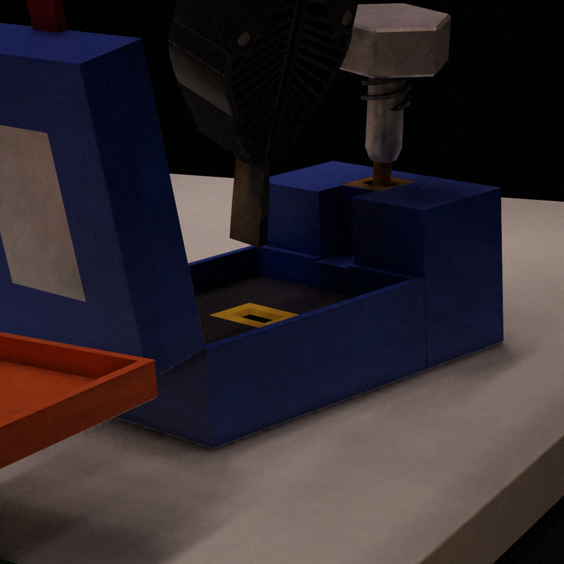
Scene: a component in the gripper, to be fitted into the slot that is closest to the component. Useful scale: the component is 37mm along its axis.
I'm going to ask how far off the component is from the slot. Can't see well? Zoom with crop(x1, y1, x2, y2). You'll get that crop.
crop(140, 130, 410, 400)
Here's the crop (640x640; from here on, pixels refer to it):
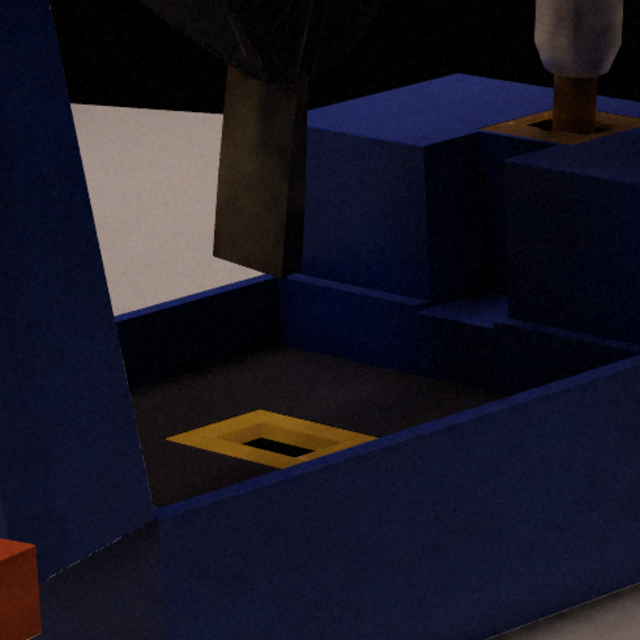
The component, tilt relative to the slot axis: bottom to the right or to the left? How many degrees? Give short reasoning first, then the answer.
Bottom at [257, 263]
20 mm back along its center line: [265, 119]
If it were straight, that would be at [249, 114]
The difference has a component of 16.0 px to the right
At about 7.71 px/mm, that's 16.0 / 7.71 = 2.1 mm
Its top leans asin(2.1 / 20) = 6° that way, so its bottom points to the left
Answer: 6° left
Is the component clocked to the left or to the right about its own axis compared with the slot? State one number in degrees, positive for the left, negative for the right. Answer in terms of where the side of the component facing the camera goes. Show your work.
Across its bottom, its midline runs from [222, 252] to [291, 275]
Matched to the slot, that would run from [227, 250] to [286, 276]
So it's rolled about 9° to the right
Answer: -9
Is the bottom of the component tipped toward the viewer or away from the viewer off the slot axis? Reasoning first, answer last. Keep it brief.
If it were straight, the component would be seen about 76° from end-on
It's seen about 69° from end-on
Its top leans 76 - 69 = 7° toward the viewer, so its bottom points away from the viewer
Answer: Away
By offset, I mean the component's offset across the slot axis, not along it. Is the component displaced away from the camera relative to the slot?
No
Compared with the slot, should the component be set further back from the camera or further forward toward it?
Further back
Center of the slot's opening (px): [277, 439]
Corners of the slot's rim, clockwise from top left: [219, 437], [261, 424], [337, 442], [294, 456]
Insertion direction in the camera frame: [0.05, 0.96, 0.26]
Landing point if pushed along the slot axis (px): [266, 443]
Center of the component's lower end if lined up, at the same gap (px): [268, 260]
